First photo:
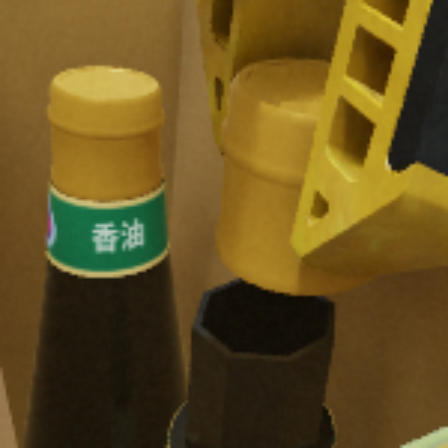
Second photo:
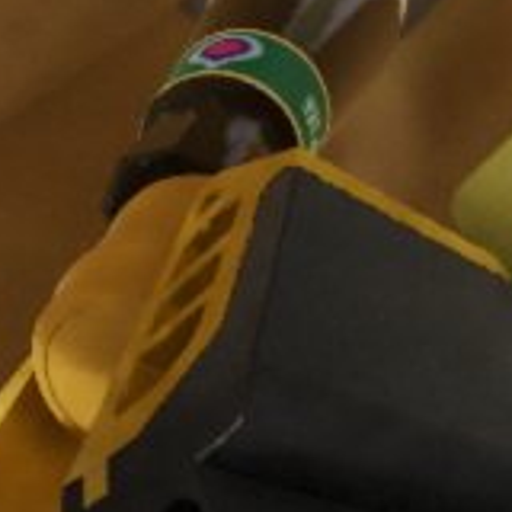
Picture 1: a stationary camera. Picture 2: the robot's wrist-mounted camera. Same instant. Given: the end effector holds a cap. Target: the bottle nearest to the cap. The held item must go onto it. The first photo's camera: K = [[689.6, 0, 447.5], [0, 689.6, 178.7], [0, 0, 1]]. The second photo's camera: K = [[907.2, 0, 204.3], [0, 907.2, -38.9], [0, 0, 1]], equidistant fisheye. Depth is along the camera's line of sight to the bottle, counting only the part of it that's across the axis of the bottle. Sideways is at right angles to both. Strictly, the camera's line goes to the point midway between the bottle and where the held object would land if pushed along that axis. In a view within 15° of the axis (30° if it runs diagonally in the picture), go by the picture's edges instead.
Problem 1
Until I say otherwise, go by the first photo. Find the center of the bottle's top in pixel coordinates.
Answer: (268, 314)
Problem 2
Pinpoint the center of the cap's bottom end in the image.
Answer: (303, 244)
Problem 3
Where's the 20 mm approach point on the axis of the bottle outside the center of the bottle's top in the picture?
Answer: (277, 226)
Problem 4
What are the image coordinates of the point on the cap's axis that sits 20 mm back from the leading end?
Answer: (314, 155)
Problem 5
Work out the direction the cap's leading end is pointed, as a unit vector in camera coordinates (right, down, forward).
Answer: [-0.19, 0.88, 0.43]
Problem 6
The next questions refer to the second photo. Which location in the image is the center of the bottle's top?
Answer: (175, 219)
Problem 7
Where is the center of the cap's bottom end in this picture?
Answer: (208, 267)
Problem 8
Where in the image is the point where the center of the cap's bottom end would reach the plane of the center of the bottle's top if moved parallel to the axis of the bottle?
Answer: (226, 235)
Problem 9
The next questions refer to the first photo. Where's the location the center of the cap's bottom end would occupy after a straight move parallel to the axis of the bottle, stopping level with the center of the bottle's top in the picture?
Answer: (297, 292)
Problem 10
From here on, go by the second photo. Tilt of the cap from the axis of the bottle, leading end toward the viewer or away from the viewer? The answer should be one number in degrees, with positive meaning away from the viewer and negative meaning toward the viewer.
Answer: -1
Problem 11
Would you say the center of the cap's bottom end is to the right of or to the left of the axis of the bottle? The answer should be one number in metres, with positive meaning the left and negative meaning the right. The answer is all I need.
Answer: -0.0090
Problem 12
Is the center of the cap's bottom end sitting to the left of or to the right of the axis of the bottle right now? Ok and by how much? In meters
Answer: 0.0090 m right
